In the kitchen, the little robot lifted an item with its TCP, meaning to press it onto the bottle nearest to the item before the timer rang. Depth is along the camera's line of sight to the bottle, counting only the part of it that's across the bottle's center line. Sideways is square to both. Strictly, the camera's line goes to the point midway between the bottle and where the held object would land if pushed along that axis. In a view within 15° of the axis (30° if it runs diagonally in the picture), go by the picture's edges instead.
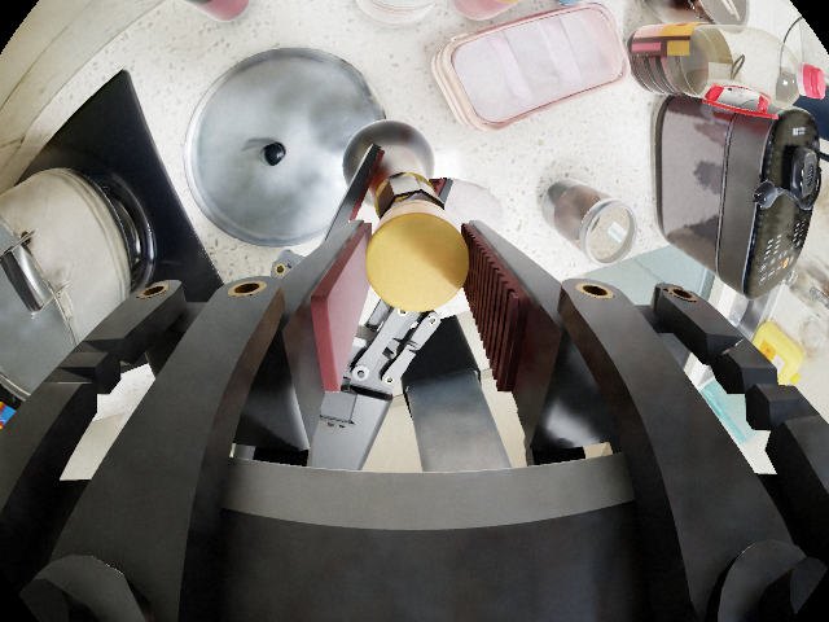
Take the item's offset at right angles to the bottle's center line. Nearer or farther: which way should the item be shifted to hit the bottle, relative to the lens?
Nearer
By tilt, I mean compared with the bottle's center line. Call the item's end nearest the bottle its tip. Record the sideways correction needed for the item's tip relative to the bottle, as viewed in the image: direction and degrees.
Left, 4.8°
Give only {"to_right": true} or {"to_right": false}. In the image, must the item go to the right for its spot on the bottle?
{"to_right": true}
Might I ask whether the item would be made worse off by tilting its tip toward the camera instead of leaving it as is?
No
